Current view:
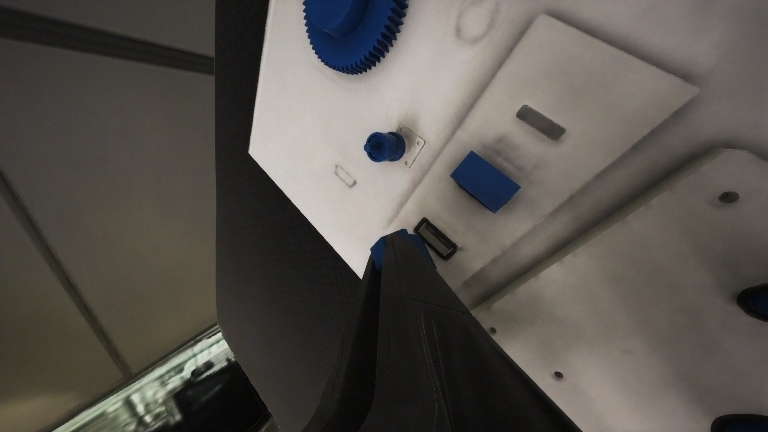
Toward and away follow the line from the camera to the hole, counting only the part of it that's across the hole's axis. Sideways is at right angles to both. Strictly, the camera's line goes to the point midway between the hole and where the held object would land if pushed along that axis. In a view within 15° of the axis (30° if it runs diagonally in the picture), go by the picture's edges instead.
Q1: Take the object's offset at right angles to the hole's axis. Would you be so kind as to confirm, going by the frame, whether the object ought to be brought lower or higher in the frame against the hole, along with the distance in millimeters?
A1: Higher, 1.8 mm
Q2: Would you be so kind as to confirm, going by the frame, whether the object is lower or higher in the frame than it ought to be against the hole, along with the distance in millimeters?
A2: Lower, 1.8 mm
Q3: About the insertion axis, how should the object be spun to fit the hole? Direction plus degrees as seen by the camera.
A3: CCW 6°
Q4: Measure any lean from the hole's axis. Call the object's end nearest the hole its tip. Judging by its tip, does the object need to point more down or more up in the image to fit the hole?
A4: up
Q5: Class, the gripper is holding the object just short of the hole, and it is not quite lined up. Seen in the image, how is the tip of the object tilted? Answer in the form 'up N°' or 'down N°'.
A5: down 28°
